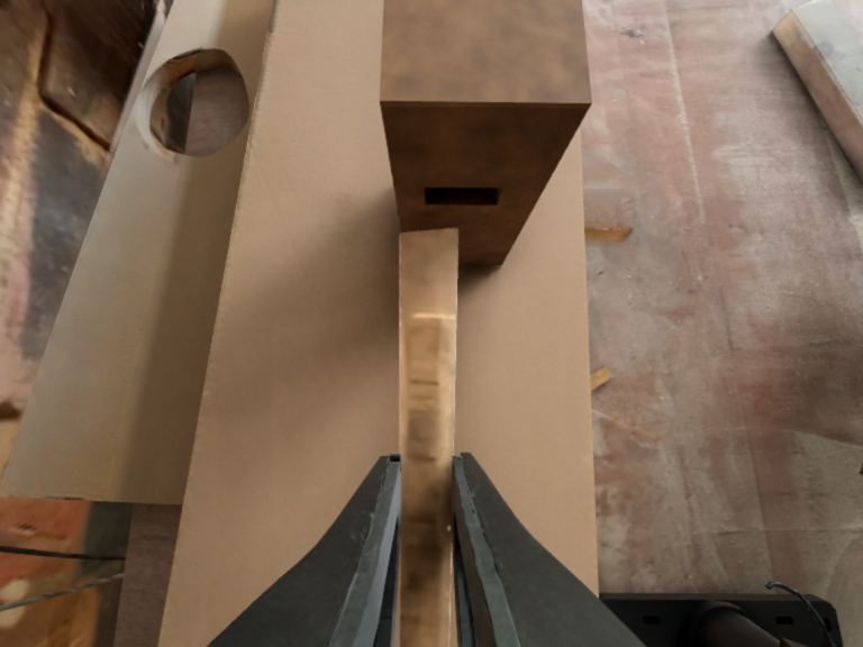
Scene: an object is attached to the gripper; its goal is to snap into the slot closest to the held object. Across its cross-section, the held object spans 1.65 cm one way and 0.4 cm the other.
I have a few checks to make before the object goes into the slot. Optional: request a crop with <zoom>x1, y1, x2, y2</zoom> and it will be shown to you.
<zoom>250, 170, 620, 540</zoom>
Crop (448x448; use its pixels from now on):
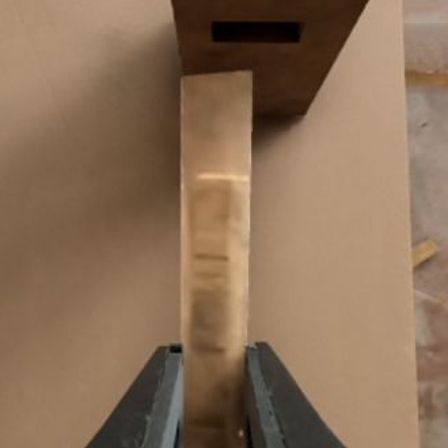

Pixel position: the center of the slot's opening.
[257, 32]

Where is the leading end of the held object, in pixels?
[218, 72]

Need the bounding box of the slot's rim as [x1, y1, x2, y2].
[211, 21, 306, 43]

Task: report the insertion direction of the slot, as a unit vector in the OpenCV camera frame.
[0.01, -0.98, 0.20]

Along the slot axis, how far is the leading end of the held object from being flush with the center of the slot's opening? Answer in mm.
9.4 mm

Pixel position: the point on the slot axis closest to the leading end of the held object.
[257, 69]

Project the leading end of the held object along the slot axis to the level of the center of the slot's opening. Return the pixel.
[218, 36]

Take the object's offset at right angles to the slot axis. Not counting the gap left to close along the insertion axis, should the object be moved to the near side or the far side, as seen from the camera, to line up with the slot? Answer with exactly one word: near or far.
near

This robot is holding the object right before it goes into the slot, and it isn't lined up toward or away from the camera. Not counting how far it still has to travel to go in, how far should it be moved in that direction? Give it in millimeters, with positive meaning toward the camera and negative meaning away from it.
+1.2 mm

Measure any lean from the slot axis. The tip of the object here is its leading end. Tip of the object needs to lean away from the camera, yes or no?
Yes

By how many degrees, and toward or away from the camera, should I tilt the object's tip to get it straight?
6 degrees, away from the camera.
